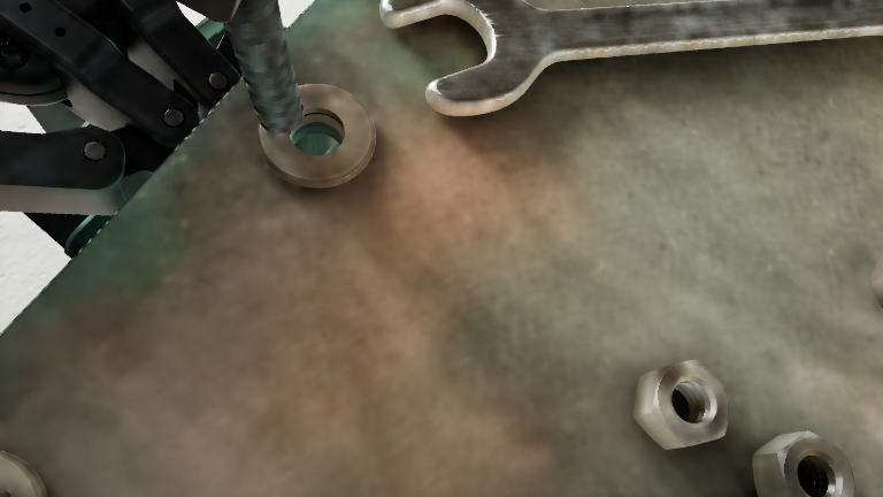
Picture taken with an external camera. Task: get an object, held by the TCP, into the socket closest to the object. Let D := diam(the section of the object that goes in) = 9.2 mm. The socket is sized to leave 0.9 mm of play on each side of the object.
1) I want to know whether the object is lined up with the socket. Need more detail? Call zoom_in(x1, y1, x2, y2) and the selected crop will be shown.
zoom_in(180, 0, 430, 250)
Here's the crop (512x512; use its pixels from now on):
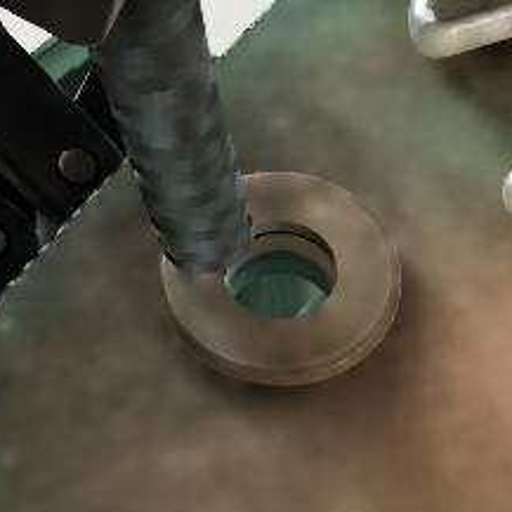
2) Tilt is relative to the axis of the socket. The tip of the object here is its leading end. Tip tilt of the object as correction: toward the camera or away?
As correction, the tip should be tilted 6° away from the camera.
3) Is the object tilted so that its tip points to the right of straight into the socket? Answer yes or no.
yes
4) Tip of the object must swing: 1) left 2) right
1
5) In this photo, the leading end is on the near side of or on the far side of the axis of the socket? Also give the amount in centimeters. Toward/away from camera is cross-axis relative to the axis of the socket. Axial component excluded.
0.17 cm to the far side
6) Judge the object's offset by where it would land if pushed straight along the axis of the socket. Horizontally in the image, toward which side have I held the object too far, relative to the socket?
The left.
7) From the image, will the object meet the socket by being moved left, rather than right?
No
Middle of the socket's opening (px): [280, 270]
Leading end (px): [208, 240]
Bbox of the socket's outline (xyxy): [223, 221, 337, 319]
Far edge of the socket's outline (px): [277, 221]
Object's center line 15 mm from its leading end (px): [175, 132]
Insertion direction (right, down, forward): [-0.17, 0.36, 0.92]
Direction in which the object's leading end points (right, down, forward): [-0.03, 0.44, 0.90]
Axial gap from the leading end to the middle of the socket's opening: 0.29 cm
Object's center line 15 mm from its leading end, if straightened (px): [199, 145]
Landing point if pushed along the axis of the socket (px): [210, 256]
